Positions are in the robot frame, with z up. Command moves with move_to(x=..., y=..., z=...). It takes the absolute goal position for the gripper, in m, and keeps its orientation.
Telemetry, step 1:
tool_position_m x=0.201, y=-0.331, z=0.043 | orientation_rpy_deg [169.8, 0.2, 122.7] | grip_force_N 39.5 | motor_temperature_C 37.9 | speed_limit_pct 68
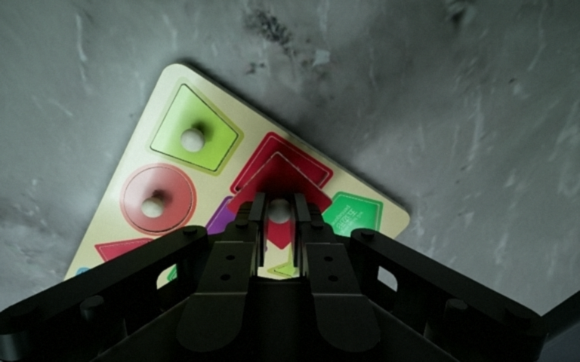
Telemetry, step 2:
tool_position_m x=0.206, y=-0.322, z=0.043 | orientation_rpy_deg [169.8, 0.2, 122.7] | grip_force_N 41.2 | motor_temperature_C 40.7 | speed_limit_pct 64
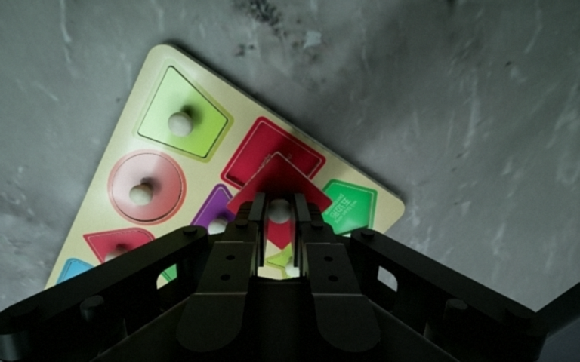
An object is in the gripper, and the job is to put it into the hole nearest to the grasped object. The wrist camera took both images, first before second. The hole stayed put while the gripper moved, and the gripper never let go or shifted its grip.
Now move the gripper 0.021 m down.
move_to(x=0.206, y=-0.322, z=0.022)
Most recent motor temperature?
40.7 C
